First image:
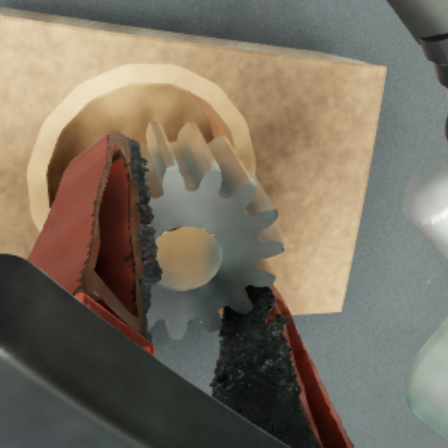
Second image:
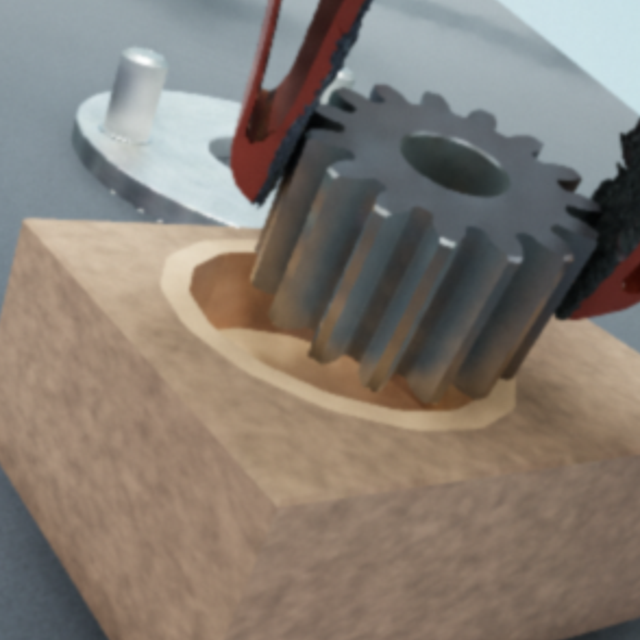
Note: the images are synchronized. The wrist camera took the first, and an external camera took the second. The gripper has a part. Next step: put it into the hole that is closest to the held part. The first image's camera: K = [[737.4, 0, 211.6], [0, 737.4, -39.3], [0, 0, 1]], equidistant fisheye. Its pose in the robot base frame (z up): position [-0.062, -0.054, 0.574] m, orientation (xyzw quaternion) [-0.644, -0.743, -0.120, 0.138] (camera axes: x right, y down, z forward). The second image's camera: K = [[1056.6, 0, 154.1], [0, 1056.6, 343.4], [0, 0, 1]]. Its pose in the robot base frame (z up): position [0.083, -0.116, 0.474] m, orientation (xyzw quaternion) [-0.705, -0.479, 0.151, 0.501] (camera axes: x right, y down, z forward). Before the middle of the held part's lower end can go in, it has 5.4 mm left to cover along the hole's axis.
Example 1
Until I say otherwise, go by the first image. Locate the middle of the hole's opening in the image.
(146, 180)

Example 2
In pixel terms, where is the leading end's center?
(165, 203)

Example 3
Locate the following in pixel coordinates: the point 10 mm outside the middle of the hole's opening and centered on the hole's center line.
(158, 192)

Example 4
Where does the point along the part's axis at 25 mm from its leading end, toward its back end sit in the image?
(184, 258)

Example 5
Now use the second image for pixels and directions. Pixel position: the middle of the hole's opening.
(338, 323)

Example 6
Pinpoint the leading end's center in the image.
(384, 305)

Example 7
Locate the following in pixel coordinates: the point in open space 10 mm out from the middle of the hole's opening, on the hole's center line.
(361, 265)

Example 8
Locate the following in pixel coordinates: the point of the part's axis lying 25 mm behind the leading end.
(453, 165)

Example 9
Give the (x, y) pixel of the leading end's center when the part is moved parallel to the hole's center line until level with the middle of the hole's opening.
(371, 335)

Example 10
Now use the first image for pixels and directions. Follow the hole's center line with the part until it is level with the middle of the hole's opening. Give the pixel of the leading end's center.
(158, 196)

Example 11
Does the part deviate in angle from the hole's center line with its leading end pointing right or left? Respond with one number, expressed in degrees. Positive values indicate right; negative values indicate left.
+9

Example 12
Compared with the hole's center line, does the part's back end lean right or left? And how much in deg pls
left, 9°

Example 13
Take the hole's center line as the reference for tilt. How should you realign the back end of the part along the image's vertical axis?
Tilt it up

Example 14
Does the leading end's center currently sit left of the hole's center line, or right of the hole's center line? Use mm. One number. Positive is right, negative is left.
+3

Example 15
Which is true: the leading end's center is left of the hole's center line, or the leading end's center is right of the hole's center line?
right

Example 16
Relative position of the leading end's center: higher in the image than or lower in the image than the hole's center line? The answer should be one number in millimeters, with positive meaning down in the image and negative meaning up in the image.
+4

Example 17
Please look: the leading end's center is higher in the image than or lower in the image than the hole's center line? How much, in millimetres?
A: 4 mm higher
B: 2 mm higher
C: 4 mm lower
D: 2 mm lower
C
